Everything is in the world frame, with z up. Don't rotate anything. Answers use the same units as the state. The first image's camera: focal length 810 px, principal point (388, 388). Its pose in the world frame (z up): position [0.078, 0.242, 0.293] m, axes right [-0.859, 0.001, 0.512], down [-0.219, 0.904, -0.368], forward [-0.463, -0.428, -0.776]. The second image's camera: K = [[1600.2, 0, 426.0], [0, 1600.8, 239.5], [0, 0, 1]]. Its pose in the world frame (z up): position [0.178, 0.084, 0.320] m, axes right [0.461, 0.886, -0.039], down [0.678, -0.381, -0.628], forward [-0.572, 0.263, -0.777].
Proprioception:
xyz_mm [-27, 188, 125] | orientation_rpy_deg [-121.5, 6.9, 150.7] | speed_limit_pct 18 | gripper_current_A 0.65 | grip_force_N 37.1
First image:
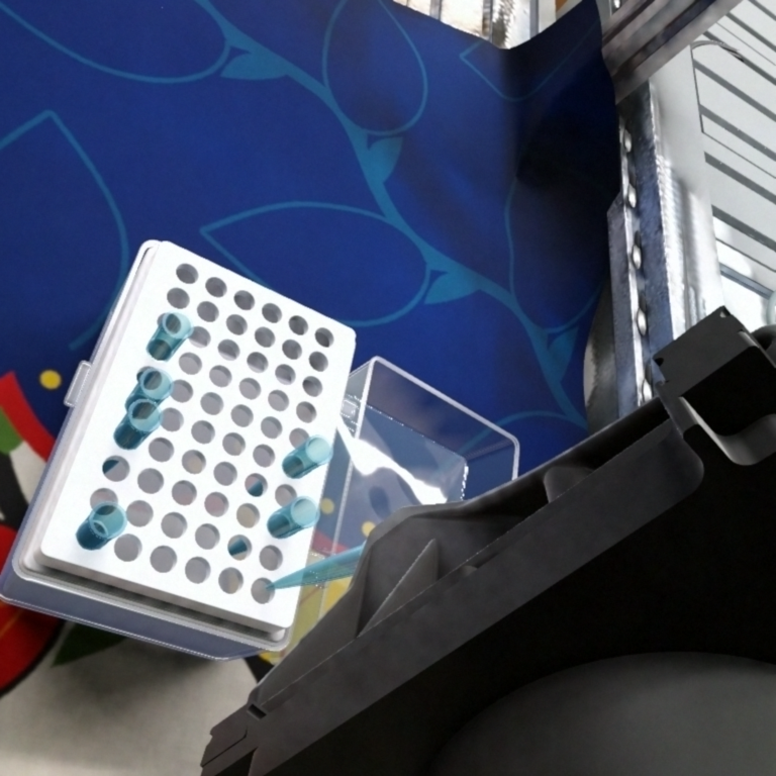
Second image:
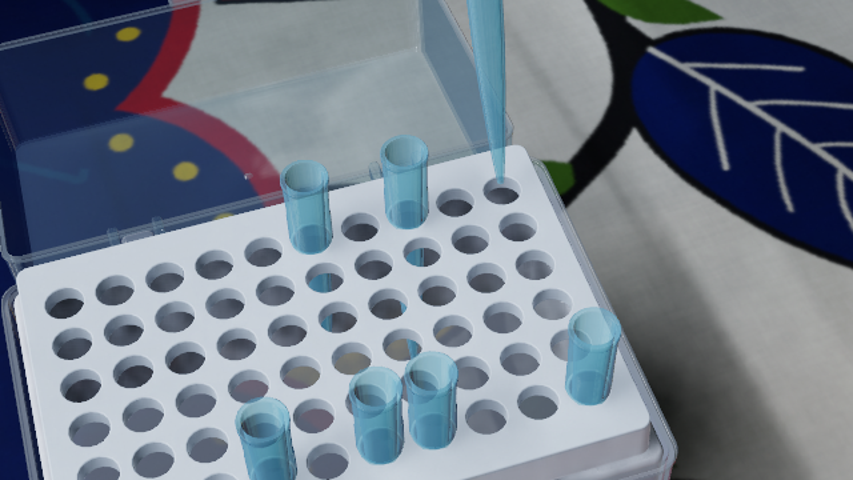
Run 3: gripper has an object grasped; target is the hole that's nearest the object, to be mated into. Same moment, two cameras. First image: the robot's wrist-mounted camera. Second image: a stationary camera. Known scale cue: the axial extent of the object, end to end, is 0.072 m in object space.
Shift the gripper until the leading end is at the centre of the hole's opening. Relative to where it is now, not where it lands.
[0, 0, -3]
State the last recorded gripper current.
0.65 A
